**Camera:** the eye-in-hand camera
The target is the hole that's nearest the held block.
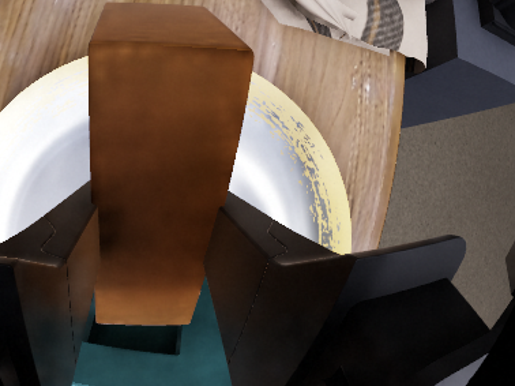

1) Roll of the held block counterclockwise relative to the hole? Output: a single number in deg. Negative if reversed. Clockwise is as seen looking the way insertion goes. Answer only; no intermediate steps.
8
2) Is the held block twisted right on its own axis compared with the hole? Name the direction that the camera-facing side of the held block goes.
Yes
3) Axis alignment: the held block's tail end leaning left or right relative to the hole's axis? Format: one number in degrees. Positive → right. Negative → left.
0
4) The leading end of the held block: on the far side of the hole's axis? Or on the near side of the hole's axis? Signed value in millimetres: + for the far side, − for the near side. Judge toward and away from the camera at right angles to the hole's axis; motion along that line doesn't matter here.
2
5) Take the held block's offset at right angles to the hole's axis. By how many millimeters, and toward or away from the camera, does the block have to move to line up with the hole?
2 mm toward the camera.
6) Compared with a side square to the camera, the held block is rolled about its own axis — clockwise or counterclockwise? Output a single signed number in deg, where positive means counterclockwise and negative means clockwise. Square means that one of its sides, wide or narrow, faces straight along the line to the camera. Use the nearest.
6
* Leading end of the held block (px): (142,271)
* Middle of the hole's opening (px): (140,291)
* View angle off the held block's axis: 39°
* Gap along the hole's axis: 13 mm
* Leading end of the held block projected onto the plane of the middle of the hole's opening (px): (140,288)
